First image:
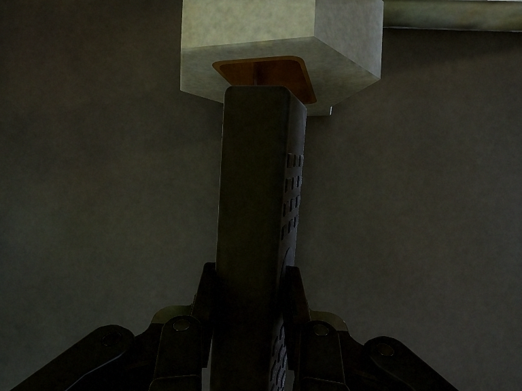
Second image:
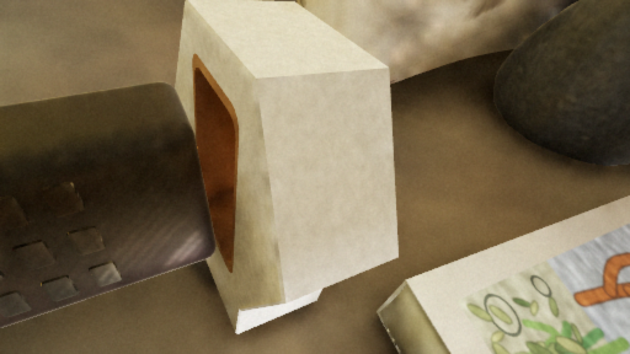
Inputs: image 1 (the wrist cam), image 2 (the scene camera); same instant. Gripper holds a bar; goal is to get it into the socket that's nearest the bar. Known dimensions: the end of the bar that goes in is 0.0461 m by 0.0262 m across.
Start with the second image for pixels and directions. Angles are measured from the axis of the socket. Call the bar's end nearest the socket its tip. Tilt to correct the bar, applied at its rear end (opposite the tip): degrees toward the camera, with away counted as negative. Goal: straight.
7.0°
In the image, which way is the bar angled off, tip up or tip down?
Tip up
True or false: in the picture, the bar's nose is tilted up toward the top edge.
True
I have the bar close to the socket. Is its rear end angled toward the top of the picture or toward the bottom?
Bottom
